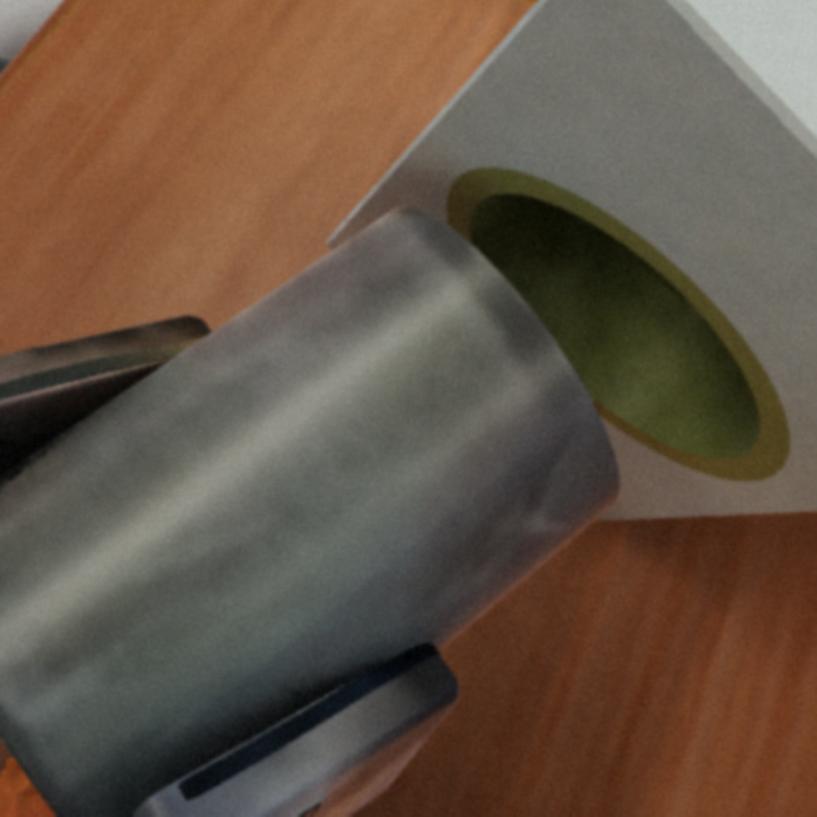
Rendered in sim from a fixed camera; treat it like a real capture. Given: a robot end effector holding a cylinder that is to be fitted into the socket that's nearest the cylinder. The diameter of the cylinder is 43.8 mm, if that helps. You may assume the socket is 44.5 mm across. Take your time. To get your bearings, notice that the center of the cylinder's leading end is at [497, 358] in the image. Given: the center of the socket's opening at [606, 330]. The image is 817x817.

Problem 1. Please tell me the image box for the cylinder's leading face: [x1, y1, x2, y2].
[388, 206, 619, 507]

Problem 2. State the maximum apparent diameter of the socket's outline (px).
367 px

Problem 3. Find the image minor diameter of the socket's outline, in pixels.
138 px

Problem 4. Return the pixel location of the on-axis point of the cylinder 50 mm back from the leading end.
[128, 636]

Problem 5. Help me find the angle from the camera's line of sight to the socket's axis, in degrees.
68°

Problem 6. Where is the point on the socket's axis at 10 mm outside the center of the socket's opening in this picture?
[555, 389]

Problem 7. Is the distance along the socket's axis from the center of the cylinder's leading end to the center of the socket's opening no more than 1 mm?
no

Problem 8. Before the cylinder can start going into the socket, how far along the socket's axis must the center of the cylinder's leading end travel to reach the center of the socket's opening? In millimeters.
11.5 mm

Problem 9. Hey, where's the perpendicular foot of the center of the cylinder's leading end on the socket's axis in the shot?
[547, 398]

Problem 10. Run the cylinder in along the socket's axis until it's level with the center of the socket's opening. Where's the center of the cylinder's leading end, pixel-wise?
[556, 292]

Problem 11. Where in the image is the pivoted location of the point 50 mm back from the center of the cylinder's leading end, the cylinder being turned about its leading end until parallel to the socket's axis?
[183, 703]

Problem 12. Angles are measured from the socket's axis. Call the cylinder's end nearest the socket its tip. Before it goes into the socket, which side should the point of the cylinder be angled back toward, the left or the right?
It should be angled back toward the left.

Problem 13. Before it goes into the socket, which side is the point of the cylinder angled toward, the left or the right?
It's angled toward the right.
